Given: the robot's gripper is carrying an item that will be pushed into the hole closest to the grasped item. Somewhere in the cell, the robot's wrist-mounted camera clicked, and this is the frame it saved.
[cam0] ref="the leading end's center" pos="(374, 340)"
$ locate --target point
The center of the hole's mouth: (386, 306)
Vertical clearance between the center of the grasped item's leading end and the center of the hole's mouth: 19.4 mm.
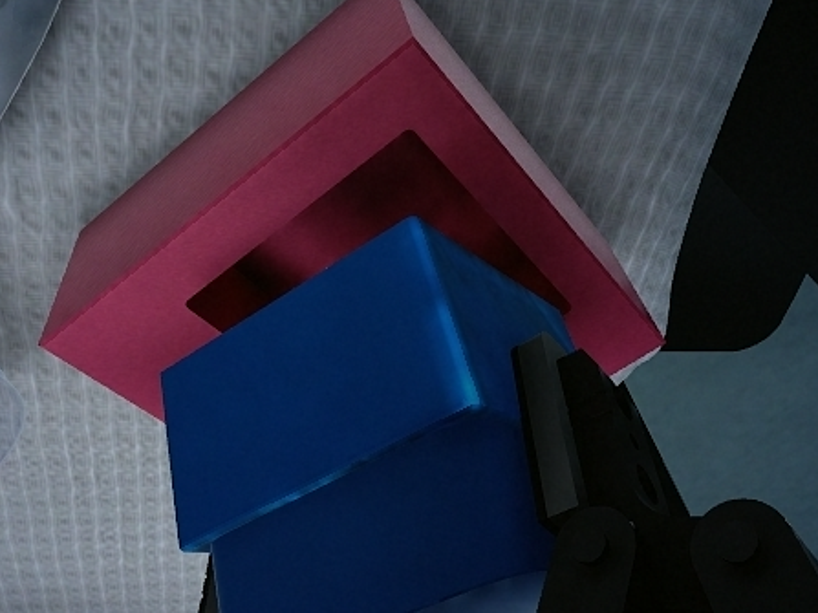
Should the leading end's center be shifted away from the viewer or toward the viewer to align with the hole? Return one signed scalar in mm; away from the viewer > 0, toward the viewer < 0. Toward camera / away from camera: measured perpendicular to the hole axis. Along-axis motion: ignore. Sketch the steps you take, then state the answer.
Leading end at (374, 340), hole at (386, 306)
Gap along the axis ≈ 19.4 mm
Pushed straight in, it lands at (366, 286)
Its miss has a component of 23.0 px toward the viewer
Scale that way ≈ 3.24 px/mm
Offset = 23.0 / 3.24 = 7.1 mm
Answer: 7.1

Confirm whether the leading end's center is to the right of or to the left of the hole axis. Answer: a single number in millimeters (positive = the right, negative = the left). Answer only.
-4.0

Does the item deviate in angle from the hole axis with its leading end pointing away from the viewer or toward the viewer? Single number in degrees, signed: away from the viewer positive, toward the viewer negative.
-22

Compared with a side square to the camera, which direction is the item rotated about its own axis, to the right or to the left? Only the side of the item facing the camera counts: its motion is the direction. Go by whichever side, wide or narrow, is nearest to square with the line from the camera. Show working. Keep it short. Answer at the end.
Across its leading end, its midline runs from (266, 401) to (499, 270)
Square to the camera, that would run from (229, 381) to (515, 301)
So it's rolled about 30° to the left
Answer: left

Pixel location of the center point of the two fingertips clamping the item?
(403, 443)

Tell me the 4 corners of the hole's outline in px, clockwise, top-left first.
(182, 304), (410, 126), (574, 308), (368, 440)

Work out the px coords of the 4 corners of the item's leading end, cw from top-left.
(156, 374), (412, 213), (561, 311), (349, 422)

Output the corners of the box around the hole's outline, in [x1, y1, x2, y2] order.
[182, 126, 574, 440]

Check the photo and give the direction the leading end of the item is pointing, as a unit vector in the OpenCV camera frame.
[-0.25, -0.82, 0.51]

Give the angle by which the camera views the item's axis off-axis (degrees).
65

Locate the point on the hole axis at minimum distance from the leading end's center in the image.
(395, 361)

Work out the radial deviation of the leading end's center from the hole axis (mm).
8.1
